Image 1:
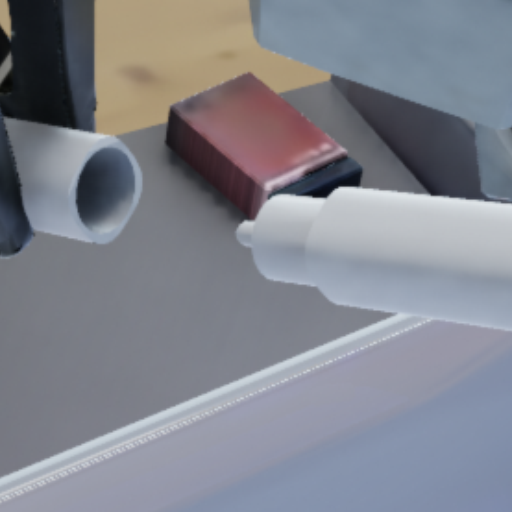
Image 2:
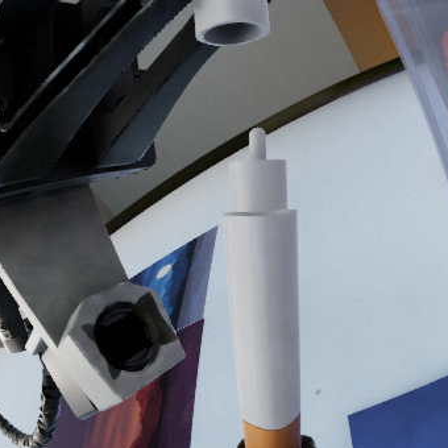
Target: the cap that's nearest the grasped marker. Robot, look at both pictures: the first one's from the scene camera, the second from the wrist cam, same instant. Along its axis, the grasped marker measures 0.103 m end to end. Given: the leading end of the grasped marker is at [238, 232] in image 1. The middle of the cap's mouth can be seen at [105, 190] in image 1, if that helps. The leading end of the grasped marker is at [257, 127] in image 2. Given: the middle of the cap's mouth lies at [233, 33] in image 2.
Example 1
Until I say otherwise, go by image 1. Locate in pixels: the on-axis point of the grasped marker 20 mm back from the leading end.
[371, 249]
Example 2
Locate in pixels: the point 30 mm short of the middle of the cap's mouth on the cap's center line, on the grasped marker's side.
[294, 228]
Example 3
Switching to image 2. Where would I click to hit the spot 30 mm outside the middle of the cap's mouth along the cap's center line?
[248, 182]
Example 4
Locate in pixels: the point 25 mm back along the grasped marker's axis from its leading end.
[262, 260]
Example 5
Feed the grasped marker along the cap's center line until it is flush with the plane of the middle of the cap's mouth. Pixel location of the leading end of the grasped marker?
[247, 28]
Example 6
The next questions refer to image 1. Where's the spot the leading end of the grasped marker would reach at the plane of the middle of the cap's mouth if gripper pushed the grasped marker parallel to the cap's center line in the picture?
[116, 206]
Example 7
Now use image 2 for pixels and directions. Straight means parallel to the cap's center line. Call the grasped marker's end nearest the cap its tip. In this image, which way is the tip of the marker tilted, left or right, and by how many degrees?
Right, 3.8 degrees
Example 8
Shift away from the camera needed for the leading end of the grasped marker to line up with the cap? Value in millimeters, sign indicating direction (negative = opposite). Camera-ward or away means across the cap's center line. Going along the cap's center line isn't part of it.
2
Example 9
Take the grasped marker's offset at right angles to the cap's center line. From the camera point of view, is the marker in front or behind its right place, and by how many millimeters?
In front, 2 mm
